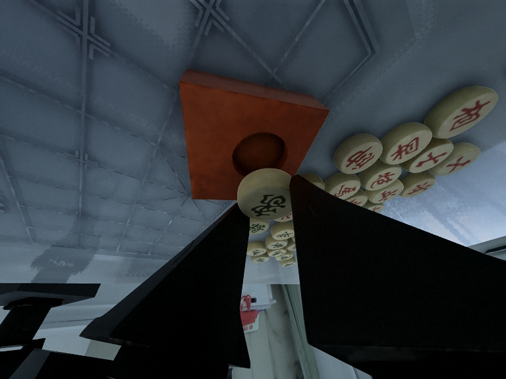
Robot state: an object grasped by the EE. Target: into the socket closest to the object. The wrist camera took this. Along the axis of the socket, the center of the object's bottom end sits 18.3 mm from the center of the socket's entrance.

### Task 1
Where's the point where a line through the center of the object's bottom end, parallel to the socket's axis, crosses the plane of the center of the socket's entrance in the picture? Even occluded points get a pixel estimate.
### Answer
(261, 169)
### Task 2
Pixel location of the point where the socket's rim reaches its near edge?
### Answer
(253, 133)
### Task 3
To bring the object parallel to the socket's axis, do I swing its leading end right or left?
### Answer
Left
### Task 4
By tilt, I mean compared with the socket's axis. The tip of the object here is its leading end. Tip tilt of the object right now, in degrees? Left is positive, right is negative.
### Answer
-6.1°
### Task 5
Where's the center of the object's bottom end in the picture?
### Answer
(266, 188)
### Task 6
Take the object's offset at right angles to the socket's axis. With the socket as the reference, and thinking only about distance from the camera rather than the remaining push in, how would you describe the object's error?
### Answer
Further from the camera than the target
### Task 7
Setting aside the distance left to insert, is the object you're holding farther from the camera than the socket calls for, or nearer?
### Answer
Farther
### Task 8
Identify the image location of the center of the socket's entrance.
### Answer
(260, 158)
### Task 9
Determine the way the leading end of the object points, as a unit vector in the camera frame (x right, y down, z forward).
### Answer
[-0.03, -0.75, 0.66]
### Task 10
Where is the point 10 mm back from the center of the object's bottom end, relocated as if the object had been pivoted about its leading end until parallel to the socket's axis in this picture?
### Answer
(269, 200)
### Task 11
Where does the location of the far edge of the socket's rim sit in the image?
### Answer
(265, 177)
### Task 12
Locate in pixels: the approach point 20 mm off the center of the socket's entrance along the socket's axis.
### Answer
(265, 179)
